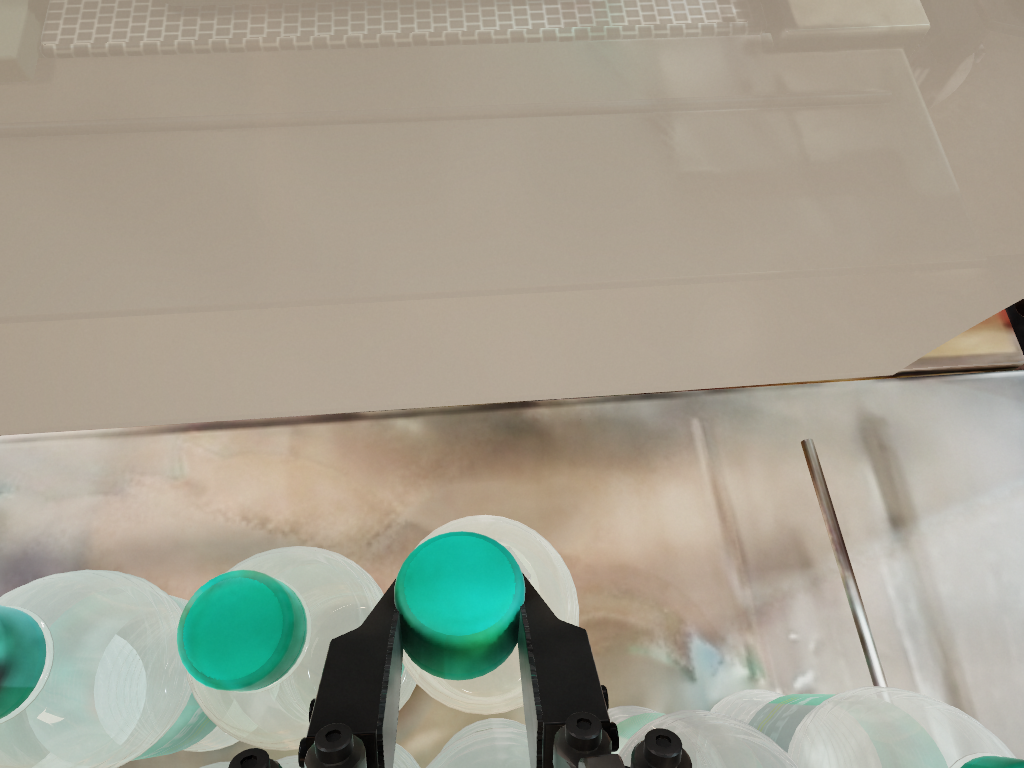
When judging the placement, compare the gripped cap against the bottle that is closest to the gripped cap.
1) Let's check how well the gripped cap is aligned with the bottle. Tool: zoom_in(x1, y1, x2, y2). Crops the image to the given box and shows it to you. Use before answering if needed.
zoom_in(290, 458, 600, 768)
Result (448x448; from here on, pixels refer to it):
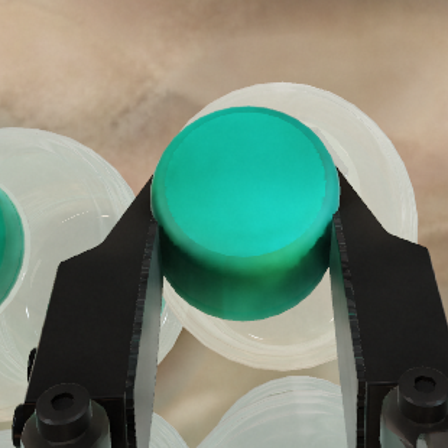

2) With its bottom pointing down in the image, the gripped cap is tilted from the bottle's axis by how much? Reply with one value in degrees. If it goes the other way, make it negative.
22

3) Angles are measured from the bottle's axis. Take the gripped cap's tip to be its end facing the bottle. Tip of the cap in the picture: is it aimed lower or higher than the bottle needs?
lower

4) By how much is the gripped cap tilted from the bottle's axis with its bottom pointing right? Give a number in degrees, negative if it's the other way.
-1

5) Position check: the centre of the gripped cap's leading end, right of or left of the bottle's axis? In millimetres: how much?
6 mm left

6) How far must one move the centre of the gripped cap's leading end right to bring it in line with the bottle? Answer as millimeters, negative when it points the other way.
6

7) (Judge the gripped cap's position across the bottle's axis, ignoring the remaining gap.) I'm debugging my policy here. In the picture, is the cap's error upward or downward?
Downward
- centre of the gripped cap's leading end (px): (245, 233)
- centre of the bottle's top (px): (283, 185)
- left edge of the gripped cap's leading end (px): (155, 232)
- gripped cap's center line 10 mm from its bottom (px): (245, 204)
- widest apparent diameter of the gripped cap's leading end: 180 px
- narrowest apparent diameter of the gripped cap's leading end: 167 px
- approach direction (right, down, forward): [-0.04, 0.39, 0.92]
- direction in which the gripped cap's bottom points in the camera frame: [-0.05, 0.71, 0.71]

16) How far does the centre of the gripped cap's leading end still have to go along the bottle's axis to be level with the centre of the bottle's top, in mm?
Can't tell exactly when looking along the axis: probably 8 to 30 mm. A side view would settle it.
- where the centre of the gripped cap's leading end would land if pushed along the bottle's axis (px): (248, 241)
